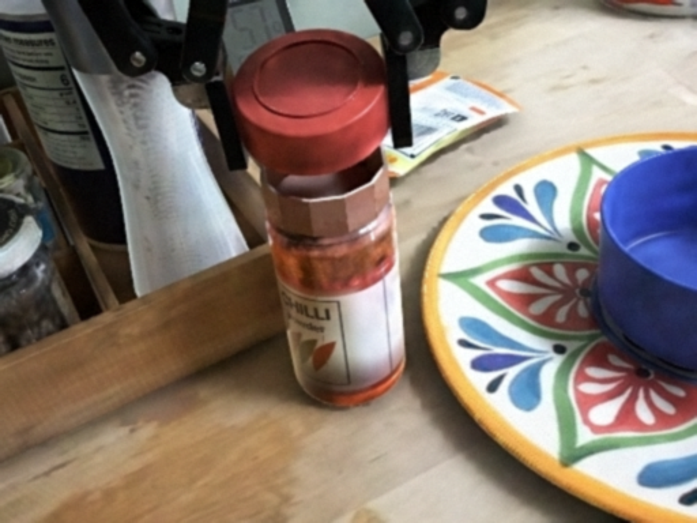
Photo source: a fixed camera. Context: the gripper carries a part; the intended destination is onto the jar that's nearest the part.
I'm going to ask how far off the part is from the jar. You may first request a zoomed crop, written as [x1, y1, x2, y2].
[160, 0, 440, 280]
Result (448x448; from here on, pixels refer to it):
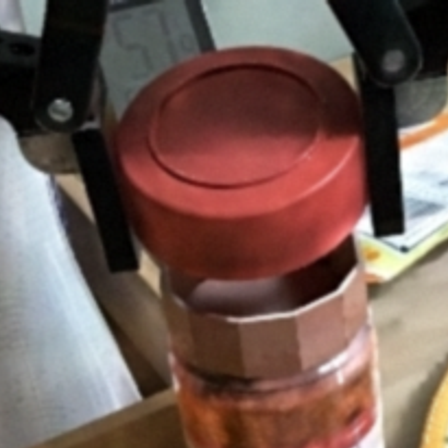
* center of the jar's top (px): [260, 259]
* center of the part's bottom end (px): [248, 189]
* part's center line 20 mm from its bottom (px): [236, 123]
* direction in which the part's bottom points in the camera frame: [0.10, 0.58, 0.81]
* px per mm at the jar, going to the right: 4.2
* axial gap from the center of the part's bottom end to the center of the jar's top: 18.8 mm
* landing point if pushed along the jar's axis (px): [259, 258]
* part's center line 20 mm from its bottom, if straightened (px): [236, 111]
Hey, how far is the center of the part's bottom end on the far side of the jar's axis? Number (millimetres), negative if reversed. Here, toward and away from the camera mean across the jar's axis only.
0.7
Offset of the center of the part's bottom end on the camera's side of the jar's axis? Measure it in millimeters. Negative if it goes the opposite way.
-0.7
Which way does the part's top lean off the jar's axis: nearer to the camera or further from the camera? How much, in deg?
nearer, 13.6°
